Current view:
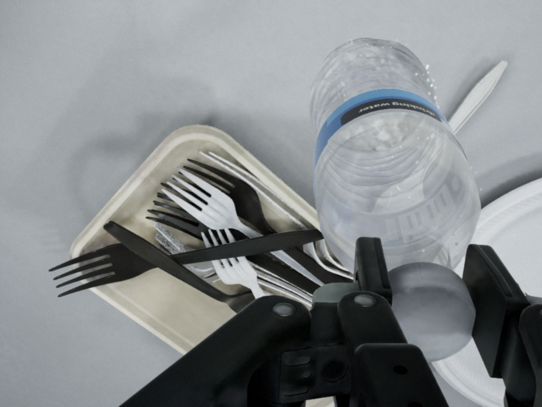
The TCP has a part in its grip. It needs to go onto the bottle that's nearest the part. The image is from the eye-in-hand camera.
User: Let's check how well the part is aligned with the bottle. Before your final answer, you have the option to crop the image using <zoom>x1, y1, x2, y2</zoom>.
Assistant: <zoom>320, 230, 460, 370</zoom>
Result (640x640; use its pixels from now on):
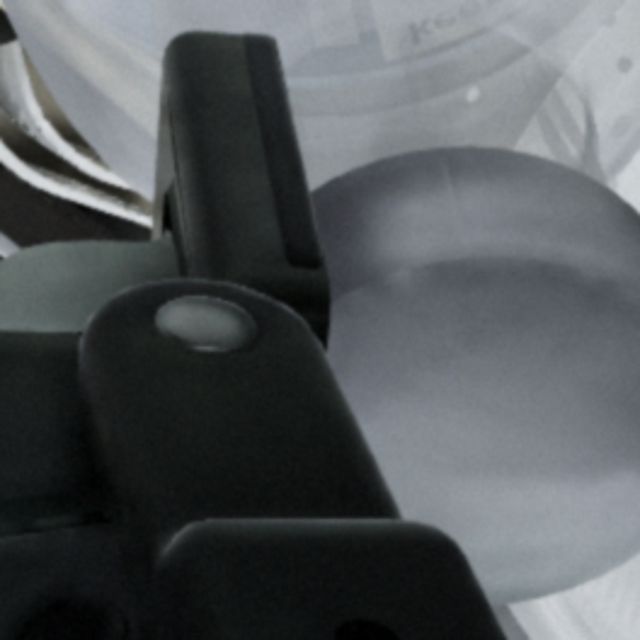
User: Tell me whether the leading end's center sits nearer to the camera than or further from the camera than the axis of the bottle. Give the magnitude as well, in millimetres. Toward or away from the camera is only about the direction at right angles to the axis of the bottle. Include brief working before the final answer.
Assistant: Leading end at (448, 319), bottle at (430, 250)
Gap along the axis ≈ 1.0 mm
Pushed straight on, it lands at (445, 310)
Its miss has a component of 61.6 px further from the camera
Scale that way ≈ 11.9 px/mm
Offset = 61.6 / 11.9 = 5.2 mm
=> further, 5.2 mm
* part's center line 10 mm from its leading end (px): (472, 421)
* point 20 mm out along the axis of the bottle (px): (482, 459)
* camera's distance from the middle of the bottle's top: 17.0 cm
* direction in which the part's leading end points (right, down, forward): [0.08, -0.49, 0.87]
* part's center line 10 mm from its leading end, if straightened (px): (472, 421)
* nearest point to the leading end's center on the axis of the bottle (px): (433, 259)
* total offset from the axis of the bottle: 5.2 mm
